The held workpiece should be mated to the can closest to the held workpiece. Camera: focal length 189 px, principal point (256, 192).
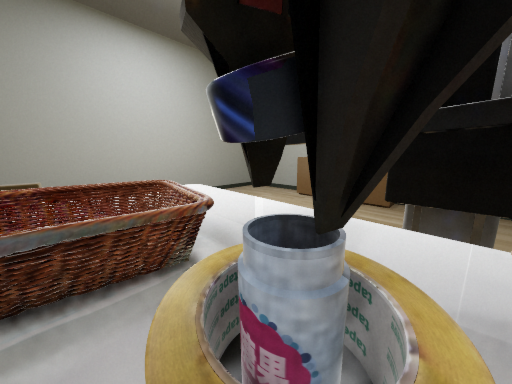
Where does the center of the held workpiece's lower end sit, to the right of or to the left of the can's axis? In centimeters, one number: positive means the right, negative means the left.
-0.3
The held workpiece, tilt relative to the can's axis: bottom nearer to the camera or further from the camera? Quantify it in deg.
18.5 degrees further
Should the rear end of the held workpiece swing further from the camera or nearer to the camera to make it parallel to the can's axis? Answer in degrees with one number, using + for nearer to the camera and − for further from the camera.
-18.5
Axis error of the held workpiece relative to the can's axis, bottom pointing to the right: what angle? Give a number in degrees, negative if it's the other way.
9.7
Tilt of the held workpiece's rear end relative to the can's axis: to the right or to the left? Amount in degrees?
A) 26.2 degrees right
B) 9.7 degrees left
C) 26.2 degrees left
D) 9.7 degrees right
B
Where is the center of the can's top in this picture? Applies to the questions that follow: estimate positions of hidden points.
(291, 227)
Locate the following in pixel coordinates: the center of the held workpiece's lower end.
(286, 121)
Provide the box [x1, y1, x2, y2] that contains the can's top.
[242, 213, 346, 251]
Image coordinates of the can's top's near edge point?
(292, 252)
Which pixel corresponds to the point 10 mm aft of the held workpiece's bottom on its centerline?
(281, 91)
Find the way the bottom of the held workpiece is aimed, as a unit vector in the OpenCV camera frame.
[0.23, 0.87, 0.44]
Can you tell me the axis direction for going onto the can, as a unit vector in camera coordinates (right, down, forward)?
[0.01, 0.98, 0.18]
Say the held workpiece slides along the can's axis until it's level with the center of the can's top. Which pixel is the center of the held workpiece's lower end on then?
(284, 228)
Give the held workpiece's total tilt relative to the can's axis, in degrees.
20.9
